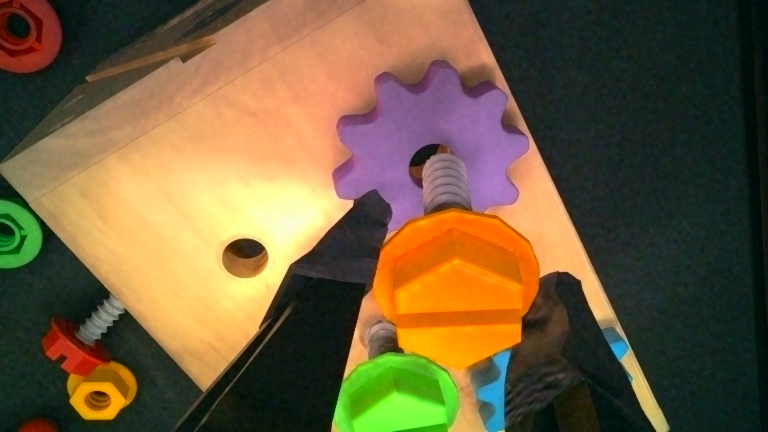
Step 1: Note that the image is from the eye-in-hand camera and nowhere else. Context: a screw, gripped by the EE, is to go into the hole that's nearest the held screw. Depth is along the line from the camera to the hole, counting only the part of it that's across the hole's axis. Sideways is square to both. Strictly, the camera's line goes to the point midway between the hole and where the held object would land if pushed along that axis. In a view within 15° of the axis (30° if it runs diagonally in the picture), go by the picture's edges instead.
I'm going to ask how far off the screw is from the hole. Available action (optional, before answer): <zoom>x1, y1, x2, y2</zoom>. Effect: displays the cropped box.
<zoom>380, 80, 560, 260</zoom>
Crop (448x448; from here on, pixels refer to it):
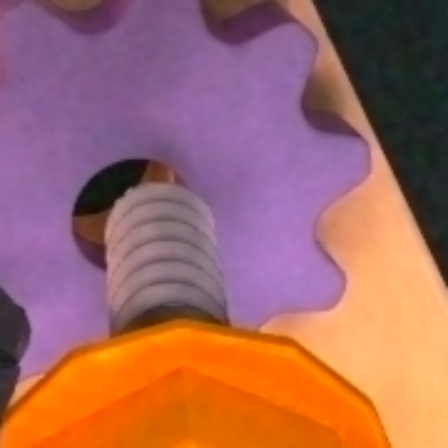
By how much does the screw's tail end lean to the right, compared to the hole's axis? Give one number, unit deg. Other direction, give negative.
-12
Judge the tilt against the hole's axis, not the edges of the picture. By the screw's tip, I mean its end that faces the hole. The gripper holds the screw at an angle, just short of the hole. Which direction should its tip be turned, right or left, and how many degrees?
Left, 12 degrees
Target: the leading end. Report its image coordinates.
(159, 225)
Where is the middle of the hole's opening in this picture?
(133, 217)
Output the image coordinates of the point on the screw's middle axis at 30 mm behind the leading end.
(175, 383)
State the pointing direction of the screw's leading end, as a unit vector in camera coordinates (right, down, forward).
[0.03, -0.54, 0.84]
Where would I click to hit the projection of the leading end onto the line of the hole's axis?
(142, 233)
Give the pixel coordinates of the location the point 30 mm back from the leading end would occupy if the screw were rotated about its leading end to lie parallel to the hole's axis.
(238, 350)
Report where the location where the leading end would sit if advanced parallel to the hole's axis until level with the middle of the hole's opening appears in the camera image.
(150, 209)
